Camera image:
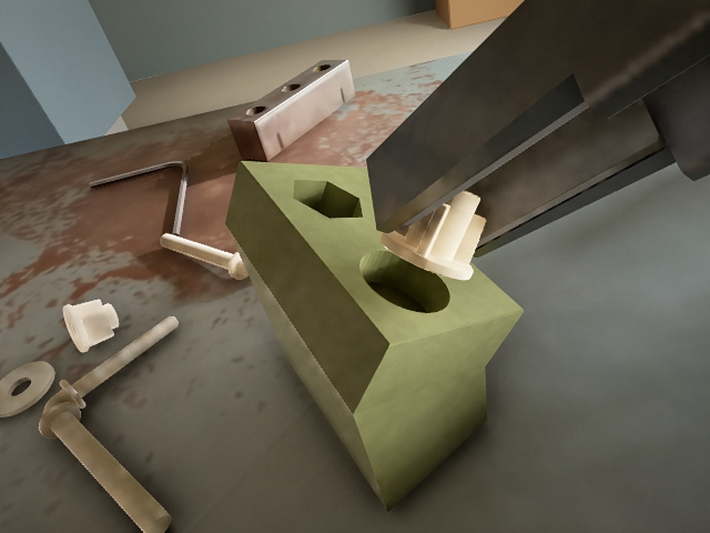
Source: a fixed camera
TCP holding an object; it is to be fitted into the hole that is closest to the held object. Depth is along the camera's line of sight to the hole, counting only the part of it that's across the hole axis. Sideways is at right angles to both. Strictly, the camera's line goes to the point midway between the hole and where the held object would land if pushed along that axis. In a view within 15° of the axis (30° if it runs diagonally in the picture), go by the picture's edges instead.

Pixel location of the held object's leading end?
(423, 258)
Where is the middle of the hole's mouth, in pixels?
(405, 279)
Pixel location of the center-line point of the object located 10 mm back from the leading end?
(440, 221)
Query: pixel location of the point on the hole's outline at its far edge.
(415, 259)
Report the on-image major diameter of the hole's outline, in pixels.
98 px
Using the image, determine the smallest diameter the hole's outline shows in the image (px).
49 px
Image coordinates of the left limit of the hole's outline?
(362, 258)
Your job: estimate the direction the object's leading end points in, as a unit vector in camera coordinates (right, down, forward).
[-0.37, 0.89, 0.25]
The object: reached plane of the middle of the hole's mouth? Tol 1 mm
no
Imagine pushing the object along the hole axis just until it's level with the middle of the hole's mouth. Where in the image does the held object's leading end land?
(410, 285)
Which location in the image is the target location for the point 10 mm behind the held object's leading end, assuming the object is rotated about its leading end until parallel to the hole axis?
(441, 224)
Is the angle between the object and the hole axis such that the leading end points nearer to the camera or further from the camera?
nearer
